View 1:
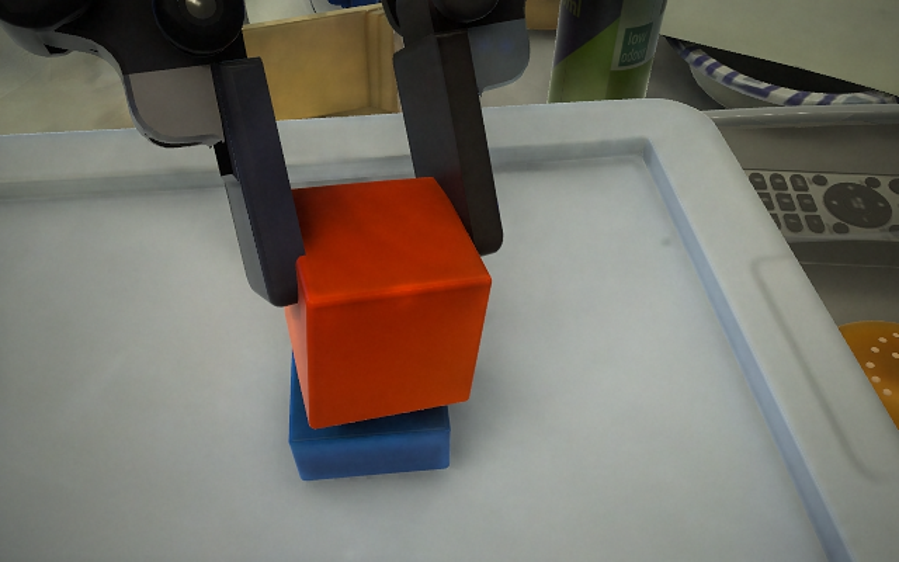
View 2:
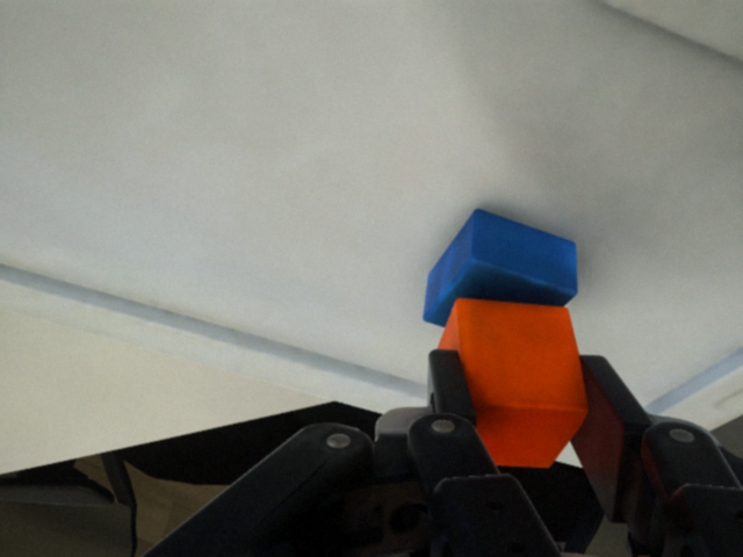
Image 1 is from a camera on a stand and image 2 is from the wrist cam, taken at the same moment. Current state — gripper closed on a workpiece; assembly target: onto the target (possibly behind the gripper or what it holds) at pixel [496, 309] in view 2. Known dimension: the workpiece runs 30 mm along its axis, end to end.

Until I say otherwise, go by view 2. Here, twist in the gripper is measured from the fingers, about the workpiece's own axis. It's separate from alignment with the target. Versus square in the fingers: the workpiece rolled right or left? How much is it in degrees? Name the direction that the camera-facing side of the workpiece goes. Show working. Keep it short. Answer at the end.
Across its leading end, its midline runs from (442, 331) to (549, 339)
Square in the fingers, that would run from (441, 335) to (551, 335)
So it's rolled about 8° right
So: right, 8 degrees
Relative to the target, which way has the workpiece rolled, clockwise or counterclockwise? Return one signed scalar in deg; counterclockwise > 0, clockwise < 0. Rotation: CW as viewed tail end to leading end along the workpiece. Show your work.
Across its leading end, its midline runs from (442, 331) to (549, 339)
Matched to the target, that would run from (445, 325) to (545, 345)
So it's rolled about 11° counterclockwise
So: 11
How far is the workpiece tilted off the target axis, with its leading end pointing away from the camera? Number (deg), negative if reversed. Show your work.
If it were straight, the workpiece would be seen about 58° from end-on
It's seen about 55° from end-on
Its tail end leans 58 - 55 = 3° closer to the camera, so its leading end points farther from the camera
So: 3
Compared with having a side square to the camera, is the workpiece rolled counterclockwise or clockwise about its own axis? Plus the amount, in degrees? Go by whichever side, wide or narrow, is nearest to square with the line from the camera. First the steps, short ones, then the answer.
Across its leading end, its midline runs from (442, 331) to (549, 339)
Square to the camera, that would run from (441, 342) to (552, 327)
So it's rolled about 21° clockwise
So: clockwise, 21 degrees
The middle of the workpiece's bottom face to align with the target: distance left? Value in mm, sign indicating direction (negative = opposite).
0.2
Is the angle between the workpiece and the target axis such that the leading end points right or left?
left
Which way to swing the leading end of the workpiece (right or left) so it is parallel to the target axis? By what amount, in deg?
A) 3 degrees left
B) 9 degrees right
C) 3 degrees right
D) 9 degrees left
B
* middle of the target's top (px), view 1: (366, 363)
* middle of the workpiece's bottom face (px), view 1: (373, 356)
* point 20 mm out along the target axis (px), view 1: (358, 298)
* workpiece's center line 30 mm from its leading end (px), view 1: (380, 230)
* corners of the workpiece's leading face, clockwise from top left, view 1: (283, 313), (424, 294), (470, 403), (309, 432)
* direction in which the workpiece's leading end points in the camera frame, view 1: [-0.11, 0.75, 0.65]
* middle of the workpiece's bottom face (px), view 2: (496, 335)
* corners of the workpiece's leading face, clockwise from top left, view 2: (455, 295), (569, 305), (531, 370), (430, 362)
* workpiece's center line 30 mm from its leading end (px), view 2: (512, 439)
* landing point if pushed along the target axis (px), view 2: (497, 316)
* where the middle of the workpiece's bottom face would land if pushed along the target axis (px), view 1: (375, 374)
